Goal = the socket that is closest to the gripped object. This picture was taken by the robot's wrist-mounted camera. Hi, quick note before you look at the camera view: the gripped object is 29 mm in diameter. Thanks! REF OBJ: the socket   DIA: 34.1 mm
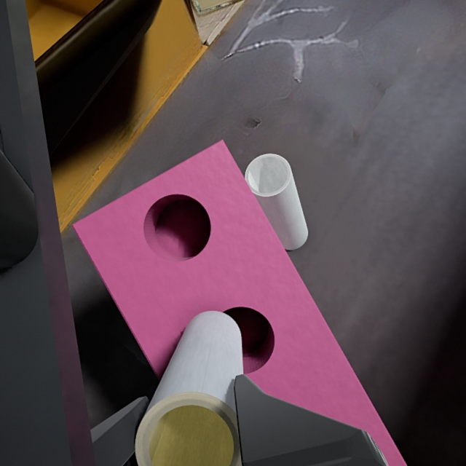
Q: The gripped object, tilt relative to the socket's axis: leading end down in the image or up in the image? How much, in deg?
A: 0.9° up
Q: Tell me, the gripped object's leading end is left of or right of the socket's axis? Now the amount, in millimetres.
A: 14 mm left
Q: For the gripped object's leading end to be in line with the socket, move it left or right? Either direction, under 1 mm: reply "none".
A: Right
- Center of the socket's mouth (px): [240, 340]
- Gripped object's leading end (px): [212, 339]
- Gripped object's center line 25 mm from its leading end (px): [209, 353]
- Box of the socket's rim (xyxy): [207, 306, 274, 374]
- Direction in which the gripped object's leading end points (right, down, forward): [0.00, -0.02, 1.00]
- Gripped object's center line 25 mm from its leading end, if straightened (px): [209, 352]
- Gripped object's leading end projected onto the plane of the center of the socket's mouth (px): [212, 339]
